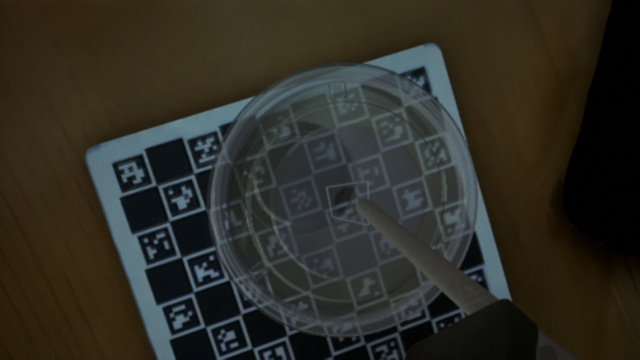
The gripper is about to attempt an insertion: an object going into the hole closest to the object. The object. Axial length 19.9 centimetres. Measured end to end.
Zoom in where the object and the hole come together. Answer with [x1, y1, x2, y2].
[320, 160, 420, 260]
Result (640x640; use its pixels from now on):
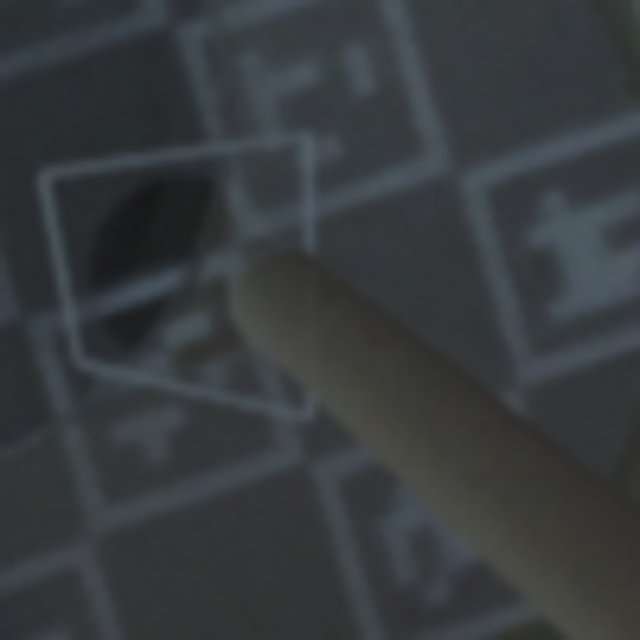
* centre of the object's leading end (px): (283, 298)
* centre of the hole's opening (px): (213, 271)
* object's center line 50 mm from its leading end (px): (479, 465)
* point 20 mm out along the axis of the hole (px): (292, 308)
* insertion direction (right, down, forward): [-0.16, -0.06, 0.99]
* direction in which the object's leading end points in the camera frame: [-0.11, -0.11, 0.99]

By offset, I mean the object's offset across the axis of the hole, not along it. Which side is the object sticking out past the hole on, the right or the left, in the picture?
right

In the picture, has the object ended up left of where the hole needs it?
No

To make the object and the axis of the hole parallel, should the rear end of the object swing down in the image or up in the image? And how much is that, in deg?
up, 3°

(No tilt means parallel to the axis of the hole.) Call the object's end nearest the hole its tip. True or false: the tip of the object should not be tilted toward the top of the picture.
True

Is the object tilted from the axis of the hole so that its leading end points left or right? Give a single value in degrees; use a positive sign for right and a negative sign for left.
+3
